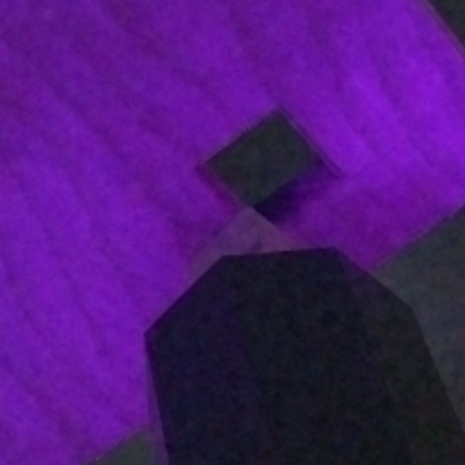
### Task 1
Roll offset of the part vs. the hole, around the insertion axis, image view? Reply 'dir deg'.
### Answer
ccw 9
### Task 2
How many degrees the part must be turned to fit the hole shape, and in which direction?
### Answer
9° clockwise
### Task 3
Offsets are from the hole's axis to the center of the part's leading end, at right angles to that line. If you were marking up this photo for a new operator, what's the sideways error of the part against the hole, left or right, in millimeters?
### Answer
Left, 5 mm
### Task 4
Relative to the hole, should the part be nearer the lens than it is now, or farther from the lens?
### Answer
Nearer
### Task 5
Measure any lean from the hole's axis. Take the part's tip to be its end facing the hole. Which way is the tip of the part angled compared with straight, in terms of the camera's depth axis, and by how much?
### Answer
Away from the camera, 4°
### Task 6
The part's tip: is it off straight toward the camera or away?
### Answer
Away, by 4°.
